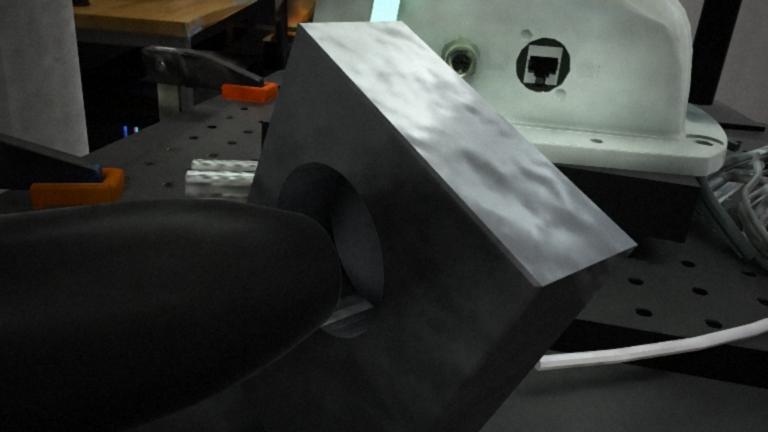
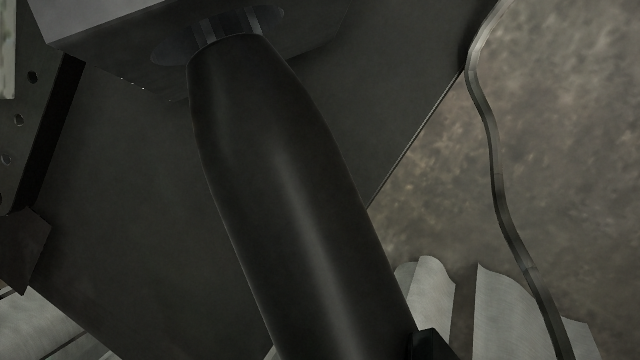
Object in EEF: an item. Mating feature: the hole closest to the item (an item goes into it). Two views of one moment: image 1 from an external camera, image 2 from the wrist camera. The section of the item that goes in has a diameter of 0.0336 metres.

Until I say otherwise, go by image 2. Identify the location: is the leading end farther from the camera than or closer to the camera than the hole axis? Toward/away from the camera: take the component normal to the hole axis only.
farther
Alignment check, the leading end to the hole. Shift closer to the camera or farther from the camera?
closer
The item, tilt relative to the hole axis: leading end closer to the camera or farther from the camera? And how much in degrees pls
farther, 7°
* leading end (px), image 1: (307, 269)
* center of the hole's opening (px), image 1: (324, 251)
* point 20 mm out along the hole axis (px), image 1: (243, 274)
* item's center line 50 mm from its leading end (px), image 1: (75, 322)
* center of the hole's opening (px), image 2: (219, 37)
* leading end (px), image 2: (225, 51)
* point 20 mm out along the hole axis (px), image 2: (246, 104)
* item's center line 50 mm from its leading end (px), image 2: (291, 210)
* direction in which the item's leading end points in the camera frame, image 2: [-0.39, -0.92, 0.04]
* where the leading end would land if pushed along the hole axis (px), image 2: (221, 41)
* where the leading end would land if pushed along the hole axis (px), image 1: (318, 266)
